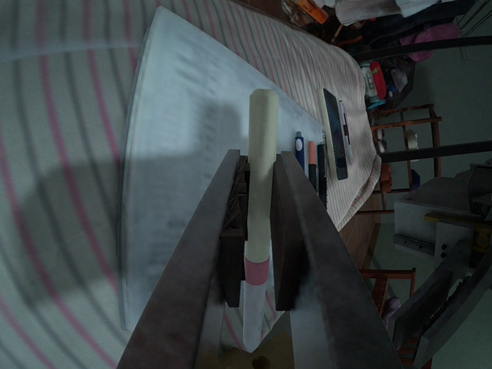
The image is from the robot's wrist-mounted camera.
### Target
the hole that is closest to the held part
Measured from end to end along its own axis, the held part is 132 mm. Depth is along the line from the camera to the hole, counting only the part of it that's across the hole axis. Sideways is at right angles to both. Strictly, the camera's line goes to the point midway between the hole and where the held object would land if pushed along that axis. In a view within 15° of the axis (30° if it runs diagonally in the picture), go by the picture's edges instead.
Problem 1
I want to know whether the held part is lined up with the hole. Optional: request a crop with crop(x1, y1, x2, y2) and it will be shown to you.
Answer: crop(200, 269, 300, 369)
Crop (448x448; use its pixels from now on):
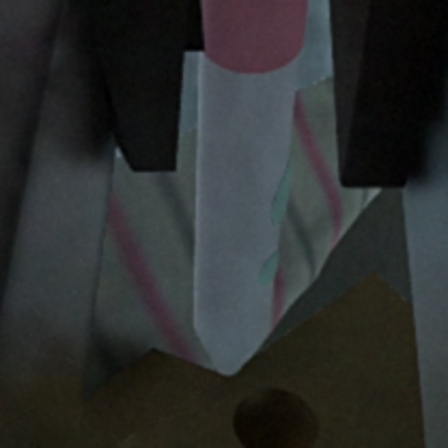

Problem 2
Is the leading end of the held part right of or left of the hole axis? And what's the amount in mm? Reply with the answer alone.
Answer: left, 9.3 mm

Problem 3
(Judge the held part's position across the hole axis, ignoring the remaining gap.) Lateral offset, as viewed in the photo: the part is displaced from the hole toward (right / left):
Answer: Left

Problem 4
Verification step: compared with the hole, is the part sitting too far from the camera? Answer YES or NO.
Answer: YES

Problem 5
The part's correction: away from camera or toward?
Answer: Toward the camera.
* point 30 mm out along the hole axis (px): (336, 323)
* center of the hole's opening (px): (276, 424)
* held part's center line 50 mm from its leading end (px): (244, 124)

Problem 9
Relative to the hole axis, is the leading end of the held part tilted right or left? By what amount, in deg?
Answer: right, 9°

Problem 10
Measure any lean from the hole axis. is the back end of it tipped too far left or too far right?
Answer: left
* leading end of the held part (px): (228, 365)
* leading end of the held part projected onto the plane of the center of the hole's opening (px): (217, 388)
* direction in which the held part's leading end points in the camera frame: [-0.02, 0.92, 0.40]
